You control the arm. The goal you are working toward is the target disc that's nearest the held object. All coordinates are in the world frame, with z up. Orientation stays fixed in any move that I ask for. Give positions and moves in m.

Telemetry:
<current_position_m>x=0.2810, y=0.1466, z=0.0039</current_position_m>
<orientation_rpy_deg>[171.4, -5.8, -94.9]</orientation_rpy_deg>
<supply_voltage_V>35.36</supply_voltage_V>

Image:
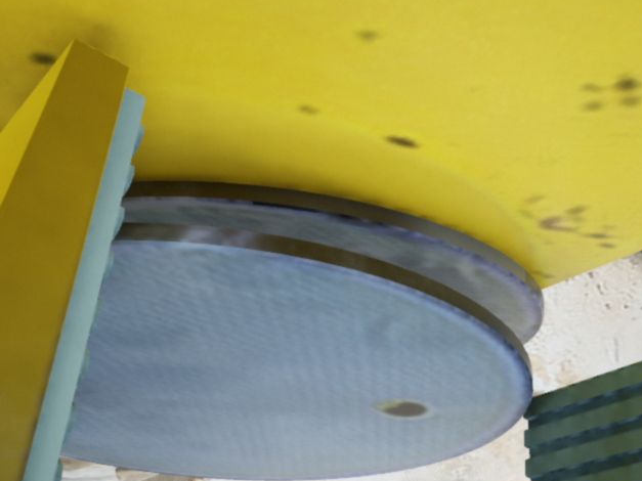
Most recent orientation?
[171.4, -5.8, -94.9]
